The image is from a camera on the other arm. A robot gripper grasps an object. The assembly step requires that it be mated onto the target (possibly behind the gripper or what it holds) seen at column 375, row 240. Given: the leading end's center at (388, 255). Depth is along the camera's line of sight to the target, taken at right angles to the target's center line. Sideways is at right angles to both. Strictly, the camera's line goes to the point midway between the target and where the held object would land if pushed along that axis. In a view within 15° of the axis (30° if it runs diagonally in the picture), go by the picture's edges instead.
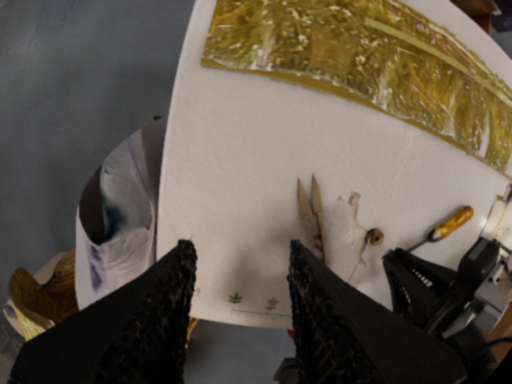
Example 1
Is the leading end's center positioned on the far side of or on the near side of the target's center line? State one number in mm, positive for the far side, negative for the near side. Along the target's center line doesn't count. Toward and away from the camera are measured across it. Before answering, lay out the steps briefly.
Leading end at (388, 255), target at (375, 240)
Gap along the axis ≈ 25.0 mm
Pushed straight on, it lands at (378, 244)
Its miss has a component of 5.2 px to the far side
Scale that way ≈ 0.57 px/mm
Offset = 5.2 / 0.57 = 9.1 mm
Final answer: 9.1

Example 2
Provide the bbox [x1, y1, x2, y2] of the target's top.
[367, 231, 384, 248]

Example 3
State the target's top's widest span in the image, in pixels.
20 px

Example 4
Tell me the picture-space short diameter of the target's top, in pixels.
14 px

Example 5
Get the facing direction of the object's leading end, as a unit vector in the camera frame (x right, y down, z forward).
[-0.25, -0.18, 0.95]

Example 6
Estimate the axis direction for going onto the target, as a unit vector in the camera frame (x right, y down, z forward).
[-0.04, -0.34, 0.94]
